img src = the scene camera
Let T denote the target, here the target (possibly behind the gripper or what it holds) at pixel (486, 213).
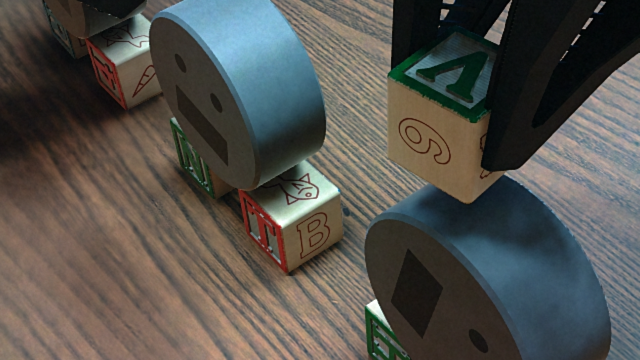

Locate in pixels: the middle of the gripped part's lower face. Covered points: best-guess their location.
(458, 153)

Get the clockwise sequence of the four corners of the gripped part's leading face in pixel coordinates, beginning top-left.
(384, 157), (449, 105), (532, 149), (468, 207)

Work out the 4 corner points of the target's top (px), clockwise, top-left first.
(423, 223), (505, 169), (549, 202), (466, 260)

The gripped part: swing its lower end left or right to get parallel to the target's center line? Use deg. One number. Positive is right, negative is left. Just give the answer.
1

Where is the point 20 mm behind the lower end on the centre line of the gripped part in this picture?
(462, 99)

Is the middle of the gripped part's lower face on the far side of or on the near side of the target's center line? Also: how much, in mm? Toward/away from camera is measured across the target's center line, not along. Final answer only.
10.2 mm to the far side

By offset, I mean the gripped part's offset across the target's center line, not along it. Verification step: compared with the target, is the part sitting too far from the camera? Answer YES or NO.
YES

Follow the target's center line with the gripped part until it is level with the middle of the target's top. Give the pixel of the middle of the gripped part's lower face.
(457, 185)

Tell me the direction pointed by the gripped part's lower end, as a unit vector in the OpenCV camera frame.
[0.05, 0.71, 0.70]

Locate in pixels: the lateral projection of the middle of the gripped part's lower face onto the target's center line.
(489, 181)

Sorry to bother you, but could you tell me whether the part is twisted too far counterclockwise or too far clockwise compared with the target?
Counterclockwise

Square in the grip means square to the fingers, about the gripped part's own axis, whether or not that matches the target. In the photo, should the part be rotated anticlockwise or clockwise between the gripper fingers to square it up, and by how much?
It should be rotated 8° clockwise between the fingers.

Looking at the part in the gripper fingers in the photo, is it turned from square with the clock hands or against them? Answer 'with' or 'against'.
against

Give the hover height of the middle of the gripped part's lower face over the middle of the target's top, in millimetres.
12.6

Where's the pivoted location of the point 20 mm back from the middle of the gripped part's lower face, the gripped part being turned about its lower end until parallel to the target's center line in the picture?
(460, 99)
